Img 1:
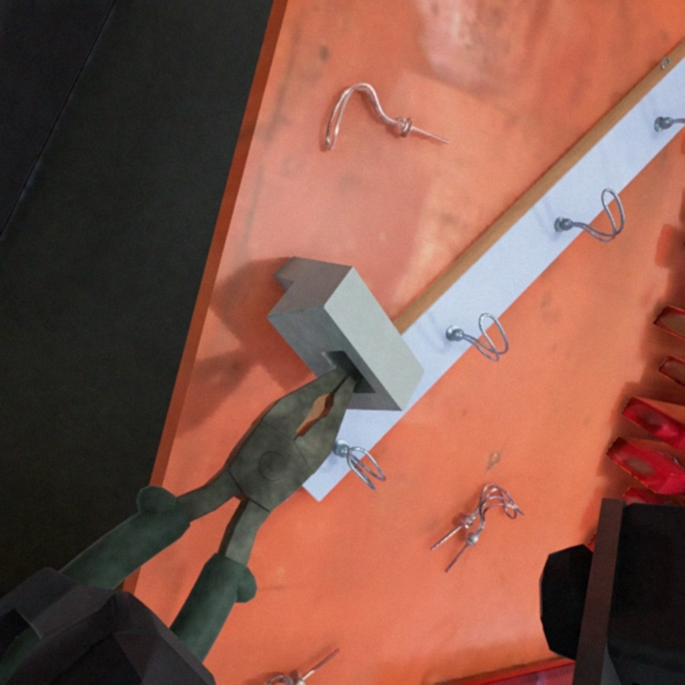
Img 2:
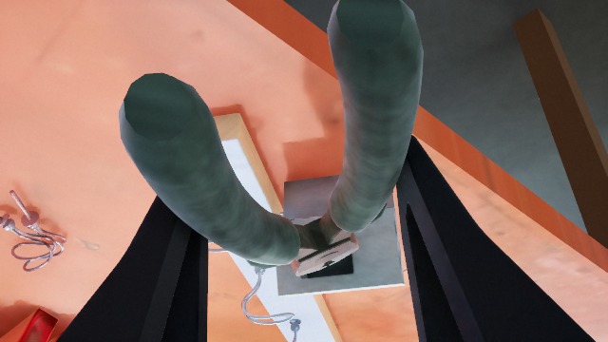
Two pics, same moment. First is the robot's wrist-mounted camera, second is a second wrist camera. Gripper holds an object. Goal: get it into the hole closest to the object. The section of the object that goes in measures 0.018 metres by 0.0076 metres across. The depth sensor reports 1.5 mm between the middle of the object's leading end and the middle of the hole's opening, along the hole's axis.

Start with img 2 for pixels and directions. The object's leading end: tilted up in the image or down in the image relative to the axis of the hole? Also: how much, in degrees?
4° down

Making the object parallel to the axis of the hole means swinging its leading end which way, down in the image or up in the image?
Up

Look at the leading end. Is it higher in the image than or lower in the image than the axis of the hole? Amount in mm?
0.1 mm higher

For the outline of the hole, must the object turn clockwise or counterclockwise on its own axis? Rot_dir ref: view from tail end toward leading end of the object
Clockwise

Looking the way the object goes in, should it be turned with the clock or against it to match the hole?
With it

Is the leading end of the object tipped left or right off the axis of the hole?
Left

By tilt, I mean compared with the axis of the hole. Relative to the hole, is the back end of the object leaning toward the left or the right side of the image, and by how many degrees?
Toward the right side, 7 degrees

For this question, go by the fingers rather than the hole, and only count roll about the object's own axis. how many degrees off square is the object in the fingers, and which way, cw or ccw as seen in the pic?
19° ccw

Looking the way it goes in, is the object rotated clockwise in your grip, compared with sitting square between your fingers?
No
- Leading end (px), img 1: [346, 375]
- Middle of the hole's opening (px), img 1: [348, 372]
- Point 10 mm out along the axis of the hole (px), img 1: [335, 393]
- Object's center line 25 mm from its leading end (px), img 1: [303, 424]
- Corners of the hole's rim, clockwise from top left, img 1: [320, 352], [343, 350], [376, 393], [353, 393]
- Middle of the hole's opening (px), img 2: [325, 261]
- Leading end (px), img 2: [326, 261]
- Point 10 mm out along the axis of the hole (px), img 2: [321, 259]
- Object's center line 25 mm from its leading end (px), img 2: [323, 251]
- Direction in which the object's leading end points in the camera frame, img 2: [0.08, 0.30, 0.95]
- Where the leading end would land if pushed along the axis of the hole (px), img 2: [326, 261]
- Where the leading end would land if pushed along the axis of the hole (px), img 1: [347, 372]

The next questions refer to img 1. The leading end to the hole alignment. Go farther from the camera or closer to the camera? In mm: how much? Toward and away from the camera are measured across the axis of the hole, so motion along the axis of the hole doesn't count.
0.1 mm farther

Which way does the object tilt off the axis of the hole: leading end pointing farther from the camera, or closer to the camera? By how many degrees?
1° farther

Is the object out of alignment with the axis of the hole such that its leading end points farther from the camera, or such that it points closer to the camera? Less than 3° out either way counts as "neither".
neither
